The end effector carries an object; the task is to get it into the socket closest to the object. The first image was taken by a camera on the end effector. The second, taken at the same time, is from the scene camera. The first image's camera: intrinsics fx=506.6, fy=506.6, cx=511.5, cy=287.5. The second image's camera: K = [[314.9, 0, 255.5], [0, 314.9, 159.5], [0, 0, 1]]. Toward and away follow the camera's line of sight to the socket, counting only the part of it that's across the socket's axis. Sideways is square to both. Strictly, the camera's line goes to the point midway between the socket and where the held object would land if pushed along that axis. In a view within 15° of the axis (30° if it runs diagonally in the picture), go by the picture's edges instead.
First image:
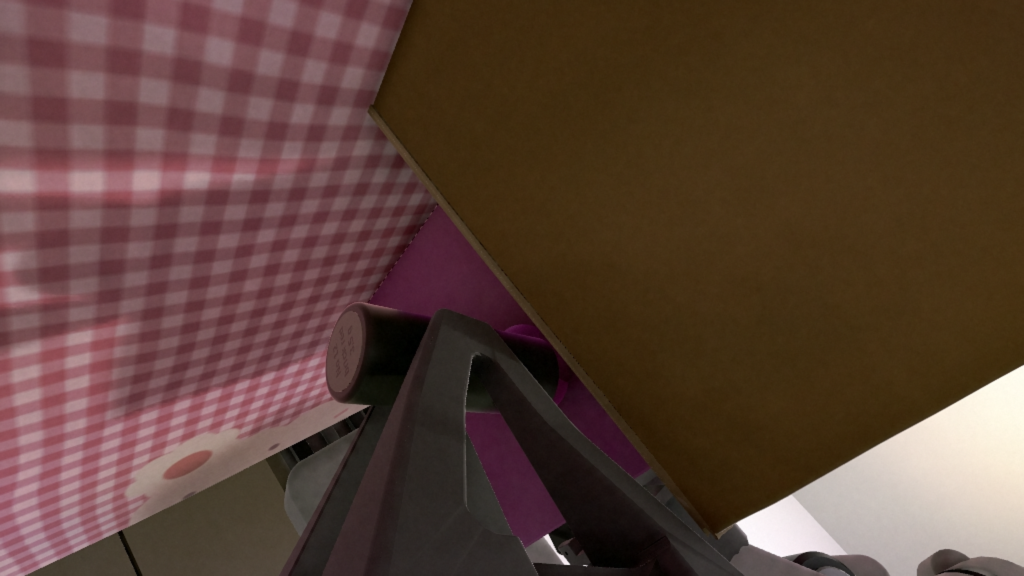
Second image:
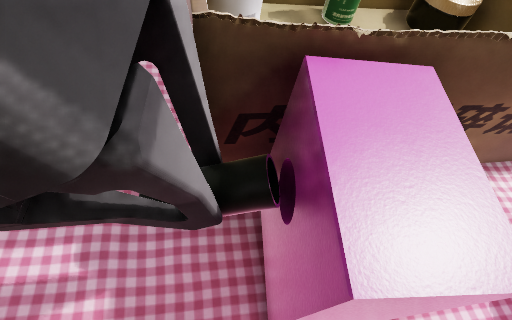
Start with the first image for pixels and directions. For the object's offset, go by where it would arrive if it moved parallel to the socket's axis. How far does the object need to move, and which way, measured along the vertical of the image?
2.1 mm toward the top
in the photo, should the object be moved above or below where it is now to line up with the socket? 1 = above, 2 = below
1
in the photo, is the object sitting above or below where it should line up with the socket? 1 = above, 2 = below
2
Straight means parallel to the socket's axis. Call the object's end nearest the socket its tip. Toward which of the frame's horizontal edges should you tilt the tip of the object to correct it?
Toward the top edge
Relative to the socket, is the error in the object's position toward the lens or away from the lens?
Toward the lens
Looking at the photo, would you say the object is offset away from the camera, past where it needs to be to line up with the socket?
No
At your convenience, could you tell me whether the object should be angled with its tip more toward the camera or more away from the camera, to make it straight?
Away
